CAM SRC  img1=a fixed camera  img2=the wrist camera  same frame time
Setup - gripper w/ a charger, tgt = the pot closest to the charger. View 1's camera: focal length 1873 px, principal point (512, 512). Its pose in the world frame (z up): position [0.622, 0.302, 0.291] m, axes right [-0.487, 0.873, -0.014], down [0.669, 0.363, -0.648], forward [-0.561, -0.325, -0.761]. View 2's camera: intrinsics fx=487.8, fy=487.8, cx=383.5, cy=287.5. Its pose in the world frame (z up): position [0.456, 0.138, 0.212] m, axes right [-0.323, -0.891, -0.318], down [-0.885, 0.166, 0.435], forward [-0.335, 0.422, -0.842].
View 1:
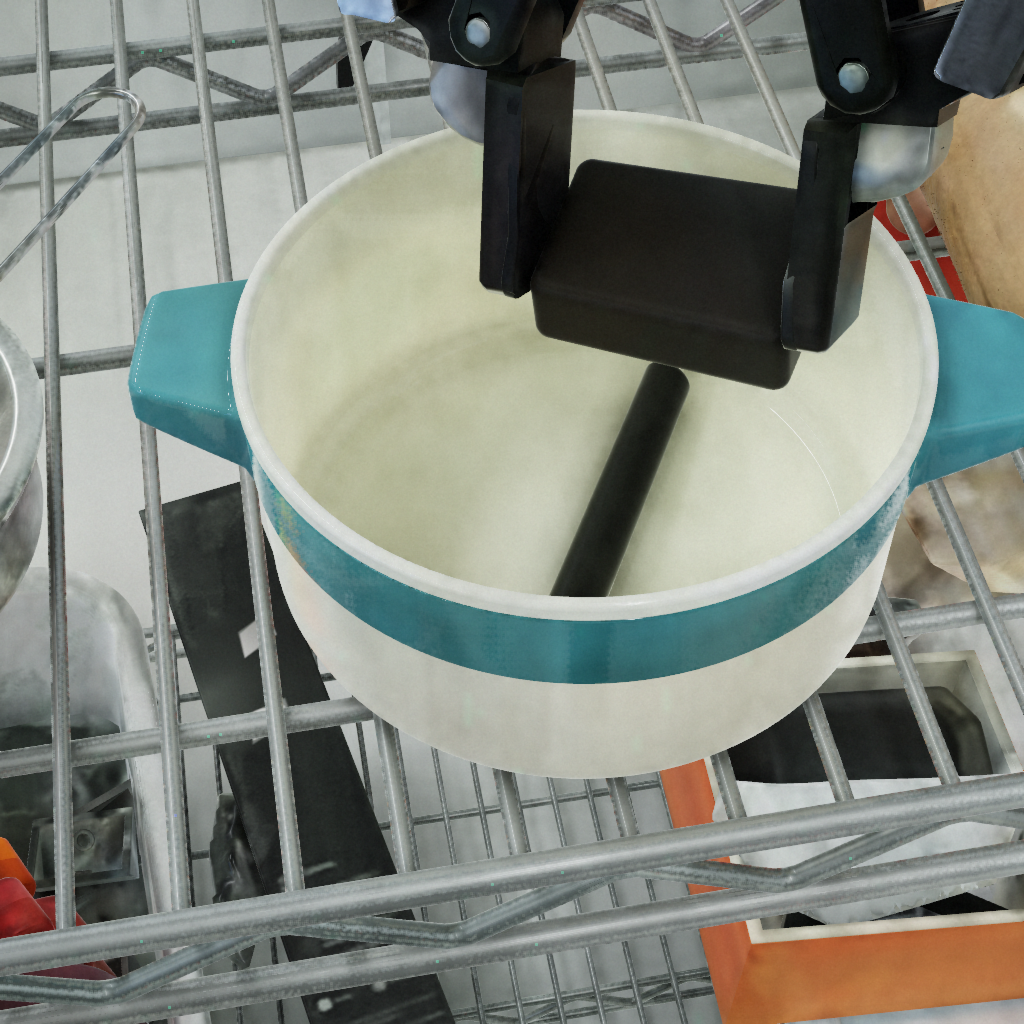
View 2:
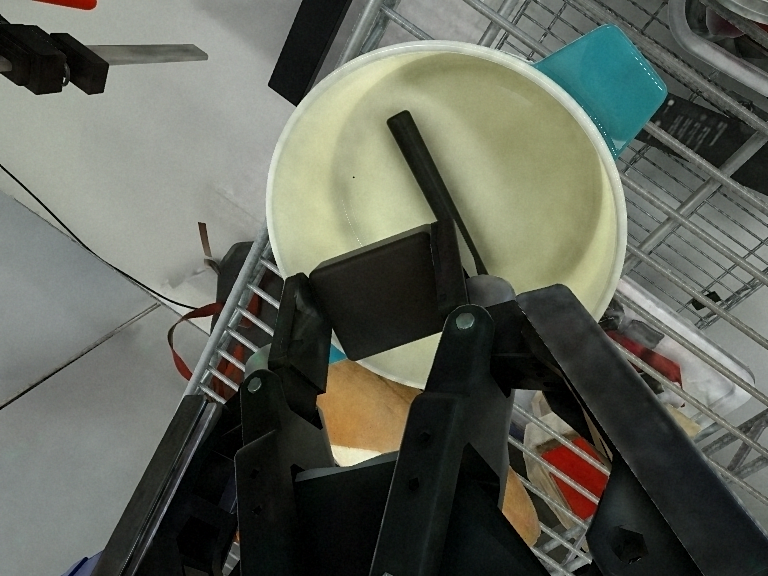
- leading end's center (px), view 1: (683, 298)
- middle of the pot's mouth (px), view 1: (585, 328)
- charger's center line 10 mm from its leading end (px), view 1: (681, 256)
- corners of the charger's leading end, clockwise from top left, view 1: (593, 209), (842, 256), (785, 397), (523, 340)
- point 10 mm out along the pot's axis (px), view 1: (586, 286)
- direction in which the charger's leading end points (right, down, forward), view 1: [0.10, 0.63, 0.77]
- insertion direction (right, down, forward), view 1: [0.01, 0.65, 0.76]
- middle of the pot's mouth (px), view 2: (425, 244)
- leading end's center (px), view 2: (395, 285)
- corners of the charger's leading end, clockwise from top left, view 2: (318, 262), (435, 215), (475, 308), (359, 344)
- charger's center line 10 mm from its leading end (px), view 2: (387, 295)
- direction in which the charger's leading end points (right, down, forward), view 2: [0.27, -0.37, 0.89]
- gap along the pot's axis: 4.5 mm
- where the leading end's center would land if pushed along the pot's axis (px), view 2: (398, 279)
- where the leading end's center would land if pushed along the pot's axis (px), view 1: (682, 316)
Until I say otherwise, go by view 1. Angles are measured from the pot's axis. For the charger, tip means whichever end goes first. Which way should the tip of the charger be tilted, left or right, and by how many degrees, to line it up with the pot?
Left, 5 degrees
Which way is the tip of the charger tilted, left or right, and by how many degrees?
Right, 5 degrees
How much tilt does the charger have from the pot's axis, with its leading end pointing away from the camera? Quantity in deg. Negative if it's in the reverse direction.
1
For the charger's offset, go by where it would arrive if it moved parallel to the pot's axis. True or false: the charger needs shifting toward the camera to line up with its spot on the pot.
True
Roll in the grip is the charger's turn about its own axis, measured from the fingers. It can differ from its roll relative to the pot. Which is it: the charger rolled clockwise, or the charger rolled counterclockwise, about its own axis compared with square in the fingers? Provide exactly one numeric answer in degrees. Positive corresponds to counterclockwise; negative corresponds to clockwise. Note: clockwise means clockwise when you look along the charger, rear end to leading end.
1
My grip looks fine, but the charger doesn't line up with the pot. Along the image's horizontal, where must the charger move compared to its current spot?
To the left of it.
